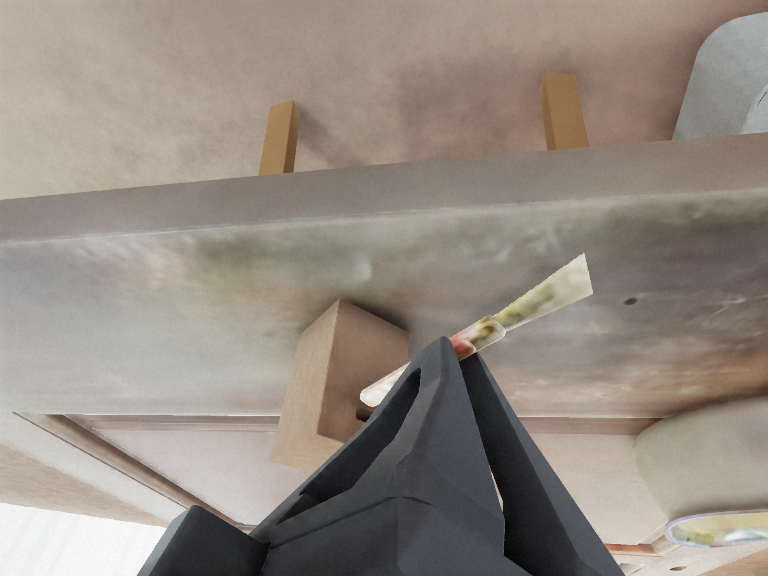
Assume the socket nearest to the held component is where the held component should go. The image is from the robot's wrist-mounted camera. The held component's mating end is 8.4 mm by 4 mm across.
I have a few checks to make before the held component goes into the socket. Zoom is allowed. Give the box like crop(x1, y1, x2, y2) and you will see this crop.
crop(320, 360, 420, 460)
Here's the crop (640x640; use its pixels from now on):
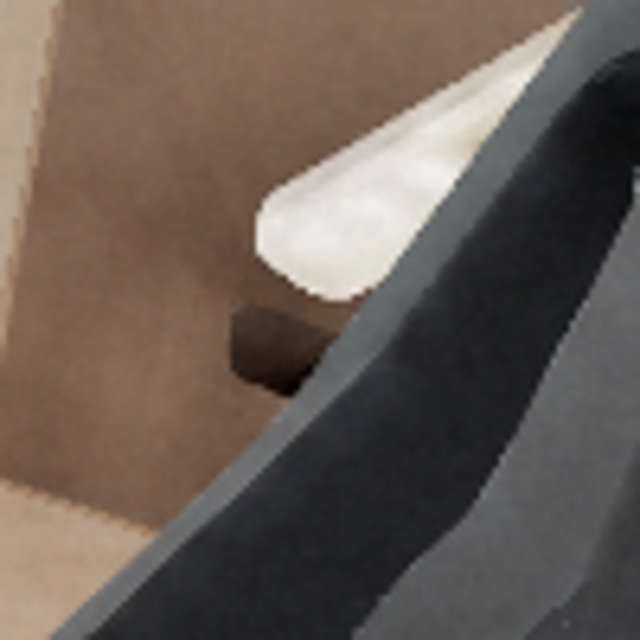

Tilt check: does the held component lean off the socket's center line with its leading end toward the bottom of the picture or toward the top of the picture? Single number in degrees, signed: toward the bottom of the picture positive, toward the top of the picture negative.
-1

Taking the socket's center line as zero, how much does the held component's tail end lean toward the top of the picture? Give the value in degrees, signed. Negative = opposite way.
-1

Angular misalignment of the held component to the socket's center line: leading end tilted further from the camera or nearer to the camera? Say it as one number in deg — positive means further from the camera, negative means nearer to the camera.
2

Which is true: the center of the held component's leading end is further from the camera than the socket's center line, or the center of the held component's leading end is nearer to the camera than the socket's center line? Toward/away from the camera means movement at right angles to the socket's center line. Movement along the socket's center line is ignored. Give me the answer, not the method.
nearer

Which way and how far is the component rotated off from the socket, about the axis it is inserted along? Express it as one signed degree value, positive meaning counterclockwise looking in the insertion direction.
-17°

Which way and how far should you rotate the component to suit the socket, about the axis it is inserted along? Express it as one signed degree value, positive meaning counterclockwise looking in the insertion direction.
+17°

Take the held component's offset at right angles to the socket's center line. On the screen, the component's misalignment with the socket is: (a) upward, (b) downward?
(a) upward

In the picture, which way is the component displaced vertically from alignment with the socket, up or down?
Up

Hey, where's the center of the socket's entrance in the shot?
(291, 357)

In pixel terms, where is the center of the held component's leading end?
(290, 256)

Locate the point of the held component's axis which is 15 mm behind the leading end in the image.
(421, 181)

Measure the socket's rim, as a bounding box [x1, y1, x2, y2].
[228, 301, 351, 412]

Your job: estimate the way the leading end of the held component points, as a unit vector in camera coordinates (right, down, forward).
[-0.58, 0.49, 0.66]

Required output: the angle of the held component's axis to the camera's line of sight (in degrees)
38 degrees

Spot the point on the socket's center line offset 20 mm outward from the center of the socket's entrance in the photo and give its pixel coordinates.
(467, 261)

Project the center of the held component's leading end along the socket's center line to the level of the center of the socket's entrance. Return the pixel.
(223, 295)
